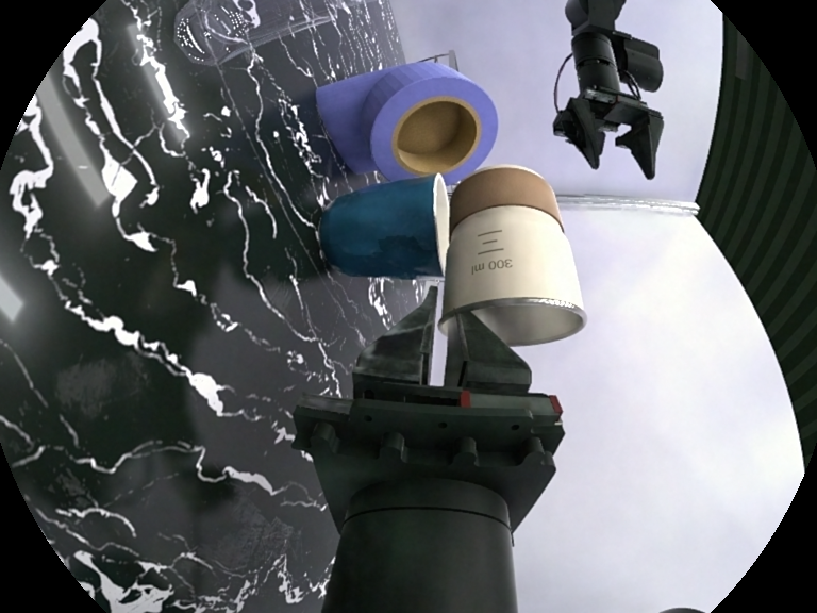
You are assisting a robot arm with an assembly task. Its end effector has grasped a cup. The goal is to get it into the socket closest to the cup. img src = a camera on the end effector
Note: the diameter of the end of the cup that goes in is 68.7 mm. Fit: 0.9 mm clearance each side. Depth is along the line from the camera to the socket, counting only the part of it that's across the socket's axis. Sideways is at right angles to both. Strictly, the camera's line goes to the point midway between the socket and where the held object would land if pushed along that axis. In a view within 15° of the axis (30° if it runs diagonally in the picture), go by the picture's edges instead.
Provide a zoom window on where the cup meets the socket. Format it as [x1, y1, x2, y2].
[260, 30, 680, 450]
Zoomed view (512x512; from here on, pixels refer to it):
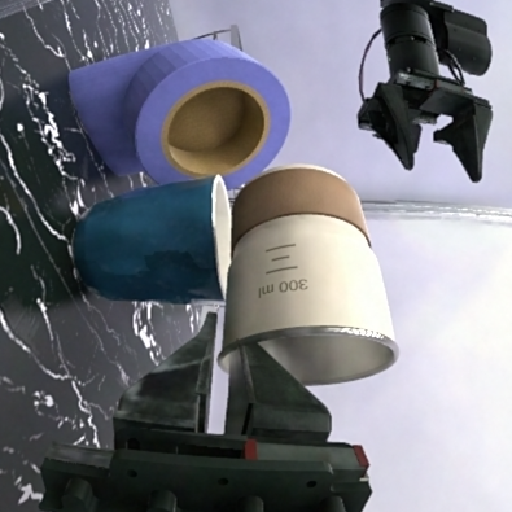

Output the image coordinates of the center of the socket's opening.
[217, 132]

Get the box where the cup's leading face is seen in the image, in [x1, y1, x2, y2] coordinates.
[235, 162, 354, 241]

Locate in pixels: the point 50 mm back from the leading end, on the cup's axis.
[304, 290]

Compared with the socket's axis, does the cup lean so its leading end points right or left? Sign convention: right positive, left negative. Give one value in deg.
21.9

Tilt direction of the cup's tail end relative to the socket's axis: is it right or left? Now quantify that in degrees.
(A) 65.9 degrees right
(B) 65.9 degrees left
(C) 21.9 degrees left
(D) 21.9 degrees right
C

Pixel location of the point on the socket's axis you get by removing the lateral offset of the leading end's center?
[278, 214]

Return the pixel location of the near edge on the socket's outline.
[188, 99]

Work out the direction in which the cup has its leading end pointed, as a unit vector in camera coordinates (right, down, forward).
[0.07, -0.94, 0.34]

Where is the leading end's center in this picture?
[295, 206]

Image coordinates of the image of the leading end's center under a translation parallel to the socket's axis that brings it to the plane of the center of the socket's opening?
[231, 126]
